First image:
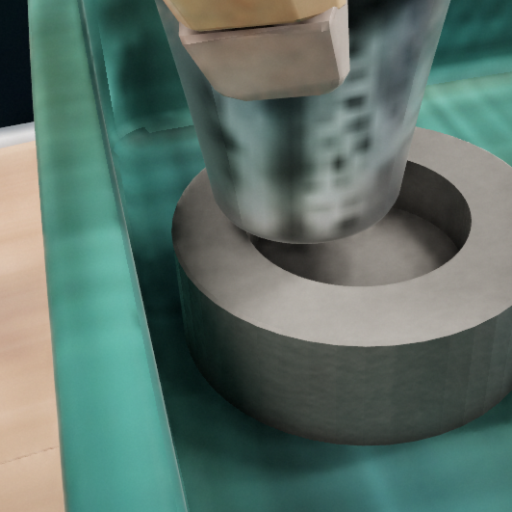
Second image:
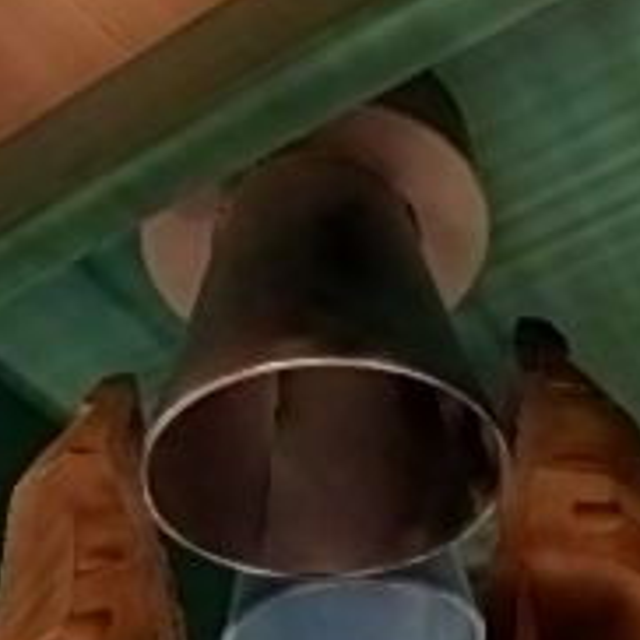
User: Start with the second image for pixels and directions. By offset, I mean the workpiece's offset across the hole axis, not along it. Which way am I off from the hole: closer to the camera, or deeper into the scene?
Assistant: Closer to the camera.
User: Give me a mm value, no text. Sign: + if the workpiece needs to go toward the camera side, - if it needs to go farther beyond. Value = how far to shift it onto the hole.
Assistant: -12
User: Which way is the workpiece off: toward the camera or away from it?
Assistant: Toward the camera, 12 mm.
